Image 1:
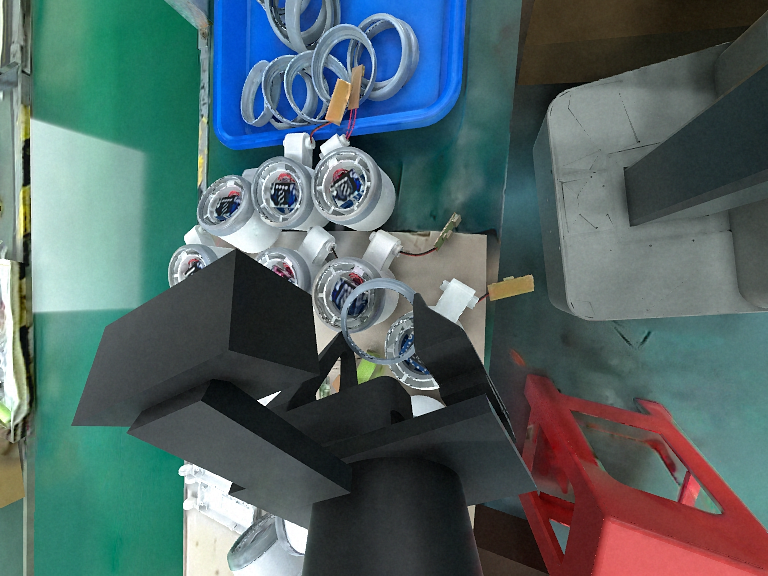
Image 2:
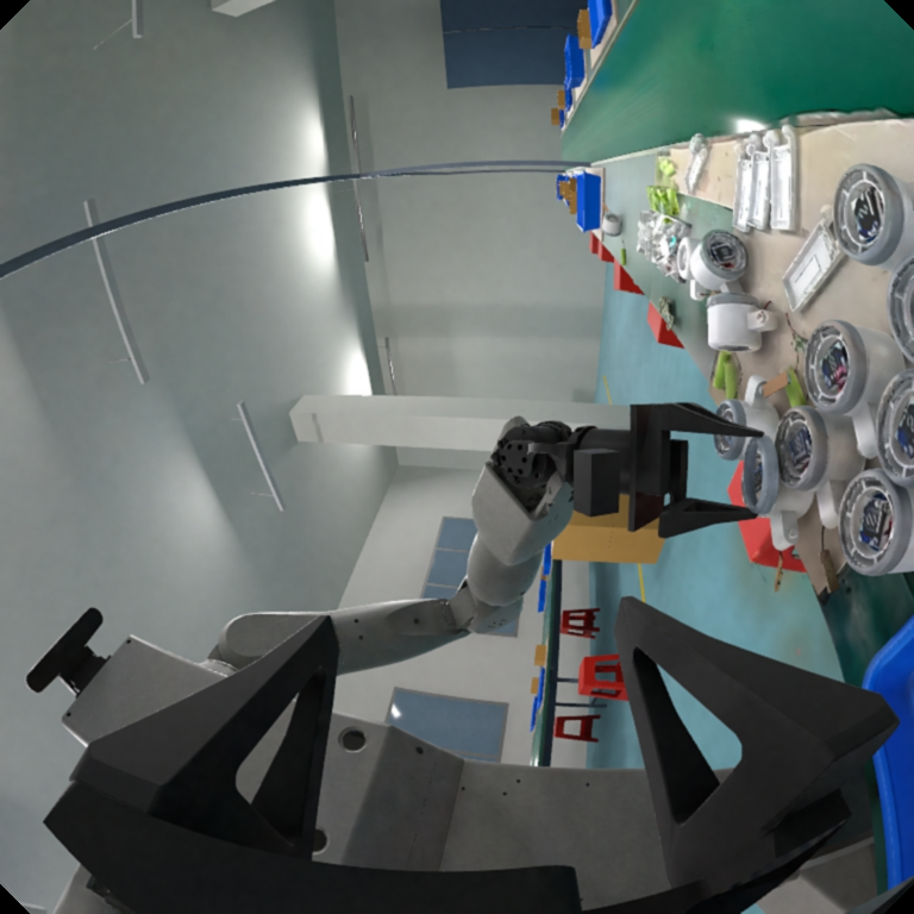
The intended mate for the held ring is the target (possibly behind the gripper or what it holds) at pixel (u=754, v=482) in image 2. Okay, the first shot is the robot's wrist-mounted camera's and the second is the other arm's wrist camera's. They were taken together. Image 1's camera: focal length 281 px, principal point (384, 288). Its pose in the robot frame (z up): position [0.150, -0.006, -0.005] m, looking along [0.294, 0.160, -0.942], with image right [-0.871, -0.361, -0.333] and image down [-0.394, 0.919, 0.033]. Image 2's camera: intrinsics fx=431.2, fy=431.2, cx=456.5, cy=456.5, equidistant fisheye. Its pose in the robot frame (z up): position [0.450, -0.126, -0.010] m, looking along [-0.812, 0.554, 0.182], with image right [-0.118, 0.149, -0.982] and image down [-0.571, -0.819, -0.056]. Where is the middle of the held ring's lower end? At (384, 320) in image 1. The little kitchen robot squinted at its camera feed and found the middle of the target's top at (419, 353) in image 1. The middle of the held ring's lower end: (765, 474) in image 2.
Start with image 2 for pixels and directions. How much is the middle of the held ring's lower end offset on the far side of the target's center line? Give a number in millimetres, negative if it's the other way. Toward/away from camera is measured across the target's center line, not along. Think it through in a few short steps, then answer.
Image 2: leading end at (765, 474), target at (754, 482)
Image 1: leading end at (384, 320), target at (419, 353)
Let g be the gap along the axis, d the offset away from image 2's camera, and s the offset downward in image 2
s ≈ -6.6 mm
In image 2 it looks -8.9 mm out along the axis: 0.87 g + 0.49 d = -8.9
In image 1 it looks -33.0 mm across the axis (right is positive): 0.95 d + 0.31 s = -33.0
Solving: g = 8.1 mm, d = -32.6 mm
Answer: -32.6
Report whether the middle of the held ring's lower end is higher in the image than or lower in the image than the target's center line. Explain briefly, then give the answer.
Leading end at (765, 474), target at (754, 482)
Gap along the axis ≈ 8.1 mm
Pushed straight on, it lands at (773, 475)
Its miss has a component of 8.3 px toward the top of the picture
Scale that way ≈ 1.26 px/mm
Offset = 8.3 / 1.26 = 6.6 mm
Answer: higher
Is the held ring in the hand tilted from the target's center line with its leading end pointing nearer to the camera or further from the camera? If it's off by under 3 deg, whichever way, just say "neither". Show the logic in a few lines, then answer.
Leading end at (765, 474)
10 mm back along its center line: (754, 474)
If it were straight, that would be at (755, 474)
The difference has a component of 1.1 px further from the camera
At about 0.6 px/mm, that's 1.1 / 0.6 = 1.8 mm
Its tail end leans asin(1.8 / 10) = 10° that way, so its leading end points nearer to the camera
Answer: nearer
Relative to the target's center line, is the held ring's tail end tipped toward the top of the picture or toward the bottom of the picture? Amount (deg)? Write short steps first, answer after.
Leading end at (765, 474)
10 mm back along its center line: (754, 474)
If it were straight, that would be at (755, 474)
The difference has a component of 0.7 px toward the bottom of the picture
At about 1.34 px/mm, that's 0.7 / 1.34 = 0.5 mm
Its tail end leans asin(0.5 / 10) = 3° that way, so its leading end points toward the top of the picture
Answer: down, 3 deg
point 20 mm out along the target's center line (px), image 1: (413, 361)
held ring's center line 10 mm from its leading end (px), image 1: (381, 324)
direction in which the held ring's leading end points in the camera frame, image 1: [0.19, -0.16, 0.97]
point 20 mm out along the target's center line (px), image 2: (734, 481)
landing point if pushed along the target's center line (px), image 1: (387, 318)
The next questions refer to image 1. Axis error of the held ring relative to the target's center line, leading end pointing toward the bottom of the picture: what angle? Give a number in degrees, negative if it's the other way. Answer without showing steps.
-7
